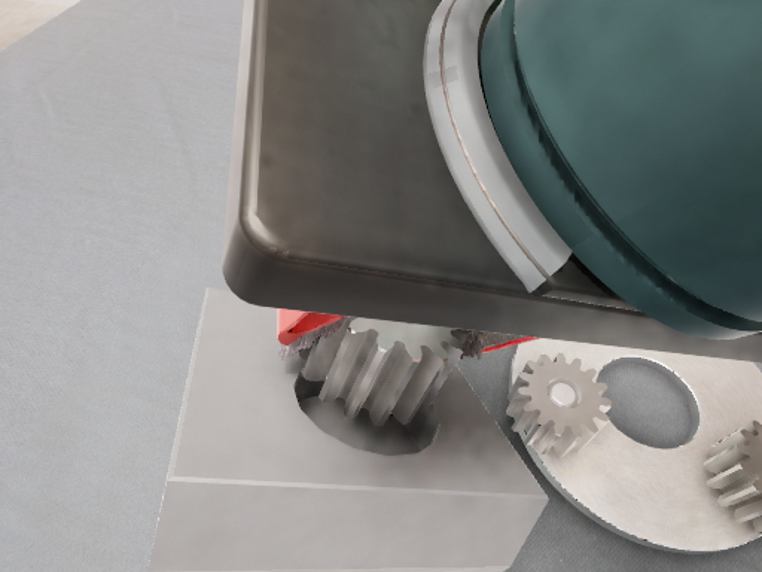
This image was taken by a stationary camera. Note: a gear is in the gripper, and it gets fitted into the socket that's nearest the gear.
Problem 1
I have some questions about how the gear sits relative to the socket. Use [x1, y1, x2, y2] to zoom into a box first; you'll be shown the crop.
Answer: [190, 220, 460, 490]
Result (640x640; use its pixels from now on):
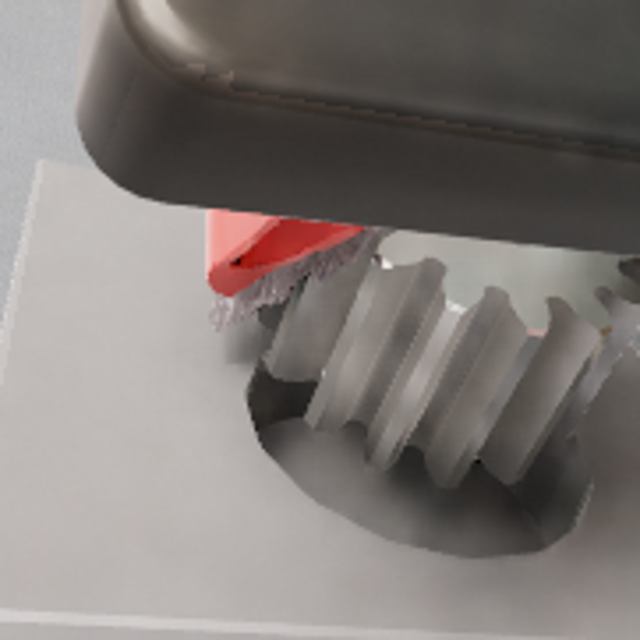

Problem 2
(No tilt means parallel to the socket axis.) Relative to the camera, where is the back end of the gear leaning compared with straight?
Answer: Toward the camera

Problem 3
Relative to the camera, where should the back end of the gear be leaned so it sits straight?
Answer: Away from the camera

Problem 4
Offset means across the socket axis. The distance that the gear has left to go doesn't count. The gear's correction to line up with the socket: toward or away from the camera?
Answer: Toward

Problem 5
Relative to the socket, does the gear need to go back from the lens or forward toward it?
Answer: Forward toward the lens, 1.5 mm.

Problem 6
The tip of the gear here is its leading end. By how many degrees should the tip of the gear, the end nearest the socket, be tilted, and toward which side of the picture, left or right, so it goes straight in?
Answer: 5° to the right

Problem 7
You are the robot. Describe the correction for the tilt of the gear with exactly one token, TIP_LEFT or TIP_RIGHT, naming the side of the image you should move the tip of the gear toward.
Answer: TIP_RIGHT

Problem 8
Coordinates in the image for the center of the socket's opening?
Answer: (422, 427)

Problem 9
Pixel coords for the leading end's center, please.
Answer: (419, 351)

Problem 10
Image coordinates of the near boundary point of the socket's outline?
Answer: (384, 538)

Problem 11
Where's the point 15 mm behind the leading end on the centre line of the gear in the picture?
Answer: (462, 265)

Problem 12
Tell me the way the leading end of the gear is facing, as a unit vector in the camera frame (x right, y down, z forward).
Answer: [-0.36, 0.78, 0.52]

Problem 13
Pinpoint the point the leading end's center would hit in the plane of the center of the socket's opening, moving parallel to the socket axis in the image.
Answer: (398, 411)
